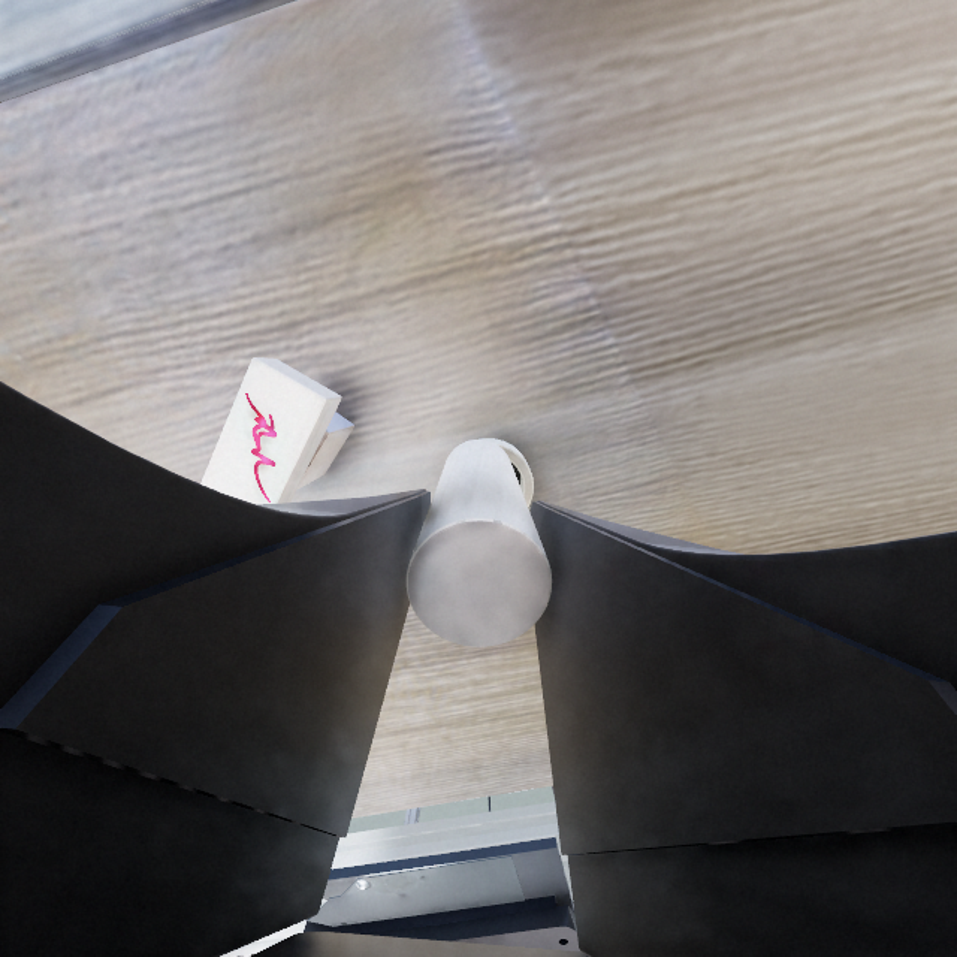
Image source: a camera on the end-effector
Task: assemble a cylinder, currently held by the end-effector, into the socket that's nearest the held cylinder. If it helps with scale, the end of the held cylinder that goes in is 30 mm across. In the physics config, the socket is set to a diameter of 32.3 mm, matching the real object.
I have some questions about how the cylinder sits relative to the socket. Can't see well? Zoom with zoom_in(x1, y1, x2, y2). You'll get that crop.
zoom_in(310, 340, 600, 630)
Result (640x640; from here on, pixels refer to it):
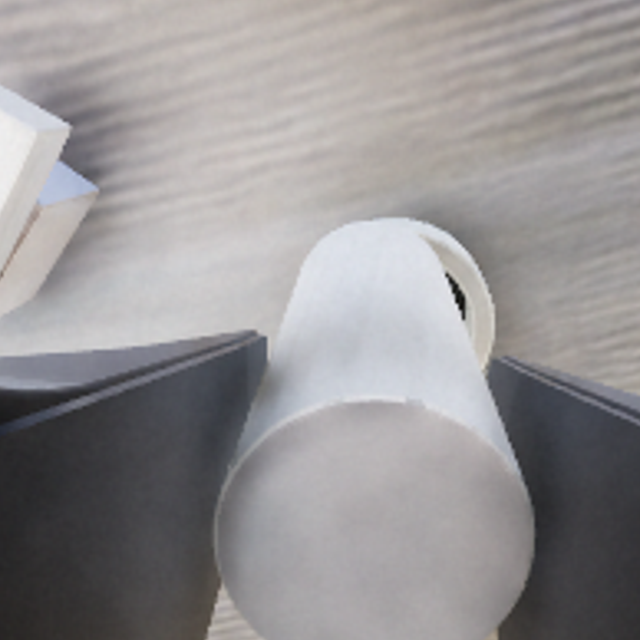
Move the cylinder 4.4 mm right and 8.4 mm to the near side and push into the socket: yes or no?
No. That move goes the wrong way. Shift the cylinder 4.4 mm right and 8.4 mm to the far side. Then guide it straight in.
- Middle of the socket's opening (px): (393, 329)
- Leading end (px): (372, 294)
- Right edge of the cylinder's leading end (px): (447, 296)
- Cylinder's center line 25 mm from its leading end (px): (372, 332)
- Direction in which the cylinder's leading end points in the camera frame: [0.00, -0.27, 0.96]
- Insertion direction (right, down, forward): [0.02, -0.26, 0.96]
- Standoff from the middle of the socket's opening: 4.3 mm
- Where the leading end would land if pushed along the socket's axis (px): (372, 289)
